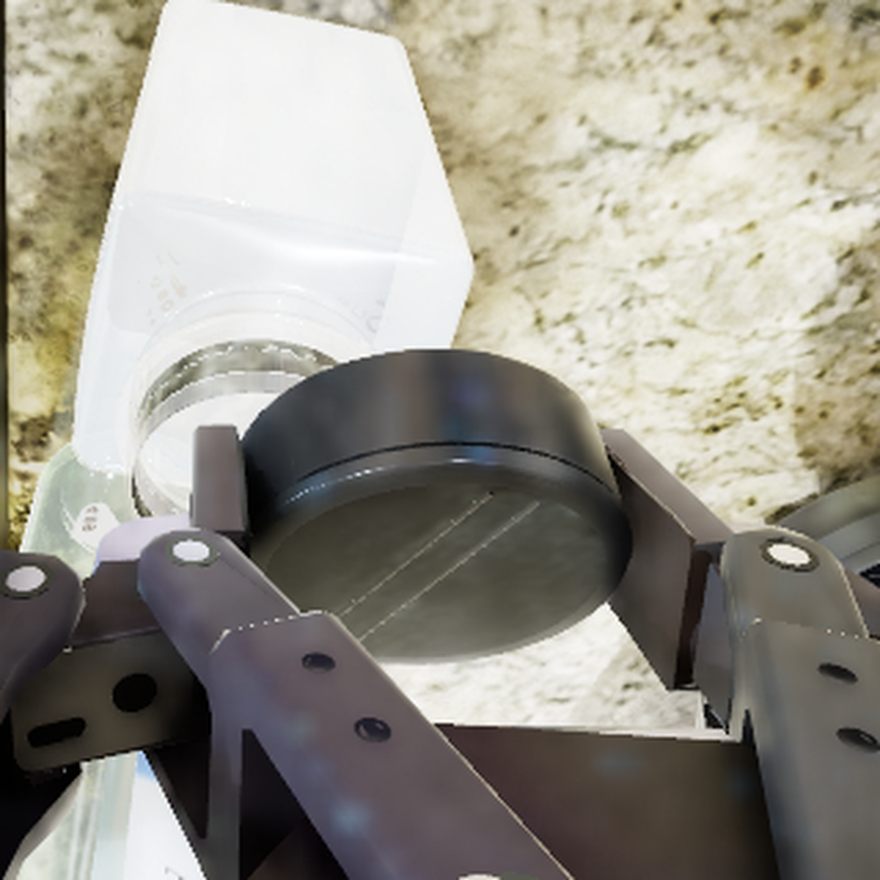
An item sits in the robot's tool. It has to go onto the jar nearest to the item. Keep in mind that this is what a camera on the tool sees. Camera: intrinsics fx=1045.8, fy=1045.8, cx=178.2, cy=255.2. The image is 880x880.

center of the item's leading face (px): [412, 464]
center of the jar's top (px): [258, 492]
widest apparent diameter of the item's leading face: 366 px
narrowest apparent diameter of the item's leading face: 211 px
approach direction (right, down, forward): [0.07, -0.52, 0.85]
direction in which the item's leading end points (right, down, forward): [0.02, -0.69, 0.73]
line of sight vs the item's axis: 55°
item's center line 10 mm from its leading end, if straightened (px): [420, 512]
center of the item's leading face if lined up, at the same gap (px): [257, 563]
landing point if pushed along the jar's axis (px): [400, 396]

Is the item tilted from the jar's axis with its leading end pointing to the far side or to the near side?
near side

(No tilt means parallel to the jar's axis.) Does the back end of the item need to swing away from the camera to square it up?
No

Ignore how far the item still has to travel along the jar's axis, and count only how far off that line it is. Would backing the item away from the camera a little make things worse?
No

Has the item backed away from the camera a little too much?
No
